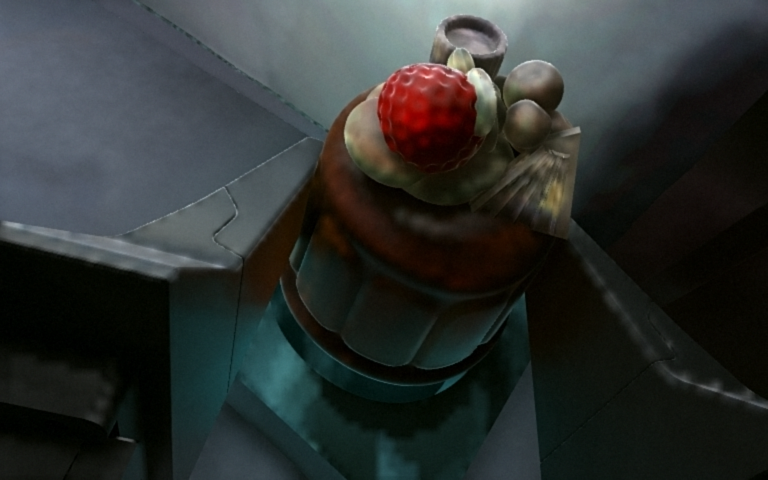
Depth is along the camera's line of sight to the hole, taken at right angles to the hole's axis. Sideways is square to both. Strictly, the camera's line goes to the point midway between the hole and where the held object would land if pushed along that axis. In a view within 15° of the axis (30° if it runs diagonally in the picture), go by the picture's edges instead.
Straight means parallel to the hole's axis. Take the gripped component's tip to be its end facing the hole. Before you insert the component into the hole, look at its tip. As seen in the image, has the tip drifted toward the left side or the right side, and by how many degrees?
The right side, 4 degrees

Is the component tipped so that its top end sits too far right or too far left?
left

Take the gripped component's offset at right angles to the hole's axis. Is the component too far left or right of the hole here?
right

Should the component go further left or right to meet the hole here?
left

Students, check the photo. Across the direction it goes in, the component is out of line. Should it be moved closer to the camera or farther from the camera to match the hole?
Closer

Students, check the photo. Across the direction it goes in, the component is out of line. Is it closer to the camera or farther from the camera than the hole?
Farther
